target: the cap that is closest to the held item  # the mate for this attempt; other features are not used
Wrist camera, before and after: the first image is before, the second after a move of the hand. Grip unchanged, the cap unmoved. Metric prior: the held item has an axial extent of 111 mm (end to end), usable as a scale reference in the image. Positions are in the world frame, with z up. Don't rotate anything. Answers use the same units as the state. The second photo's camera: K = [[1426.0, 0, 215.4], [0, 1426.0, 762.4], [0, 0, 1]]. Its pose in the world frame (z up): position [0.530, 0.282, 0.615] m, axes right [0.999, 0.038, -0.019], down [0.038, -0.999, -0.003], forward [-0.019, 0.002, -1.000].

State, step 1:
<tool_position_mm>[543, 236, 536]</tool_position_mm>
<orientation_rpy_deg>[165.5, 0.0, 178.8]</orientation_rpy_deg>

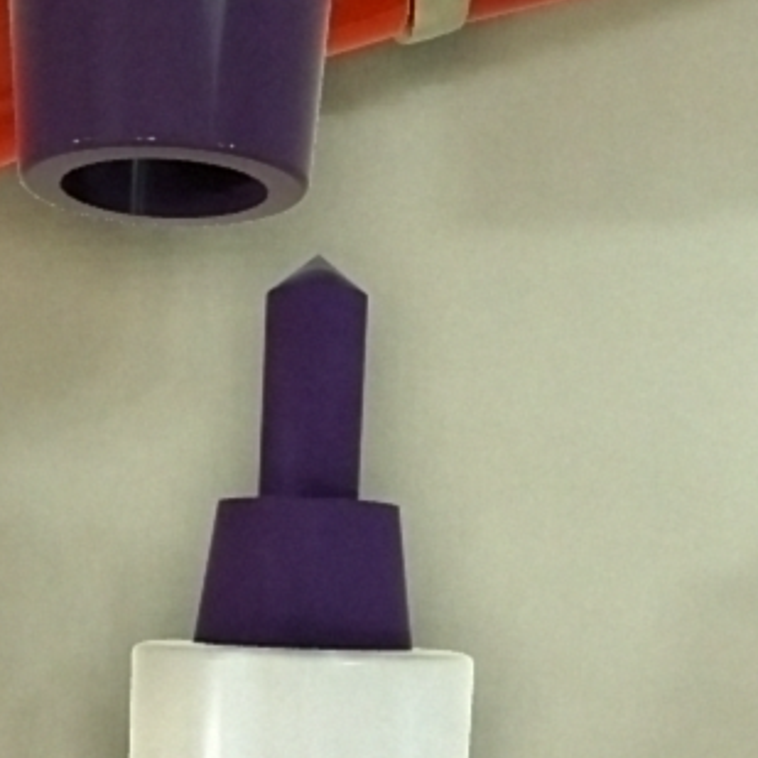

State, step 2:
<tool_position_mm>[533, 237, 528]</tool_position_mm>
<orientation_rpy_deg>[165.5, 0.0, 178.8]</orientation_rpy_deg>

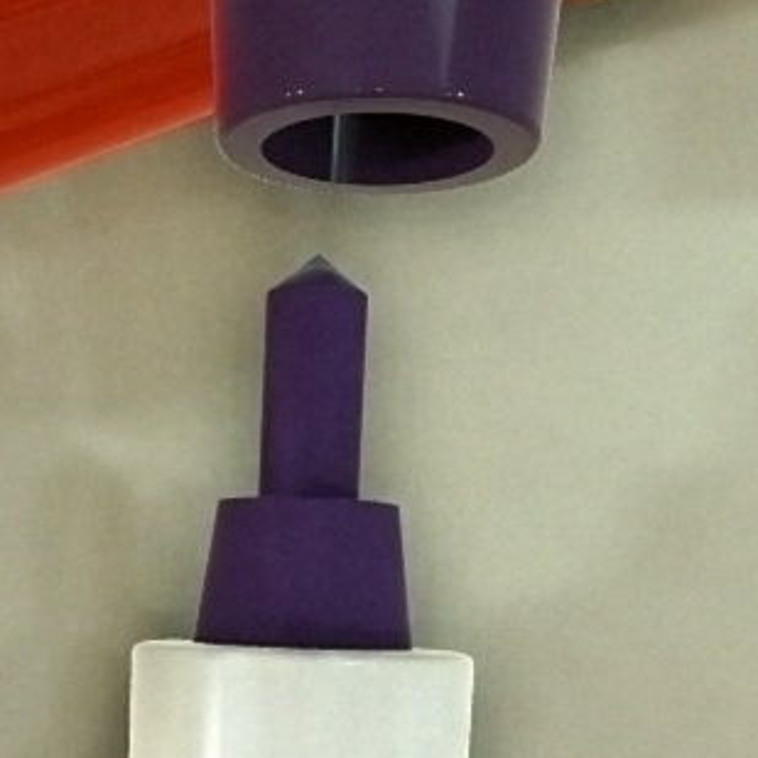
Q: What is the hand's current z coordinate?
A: 528
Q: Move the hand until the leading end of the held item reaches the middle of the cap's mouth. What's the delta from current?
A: [3, 5, 0]
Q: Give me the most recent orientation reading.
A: [165.5, 0.0, 178.8]
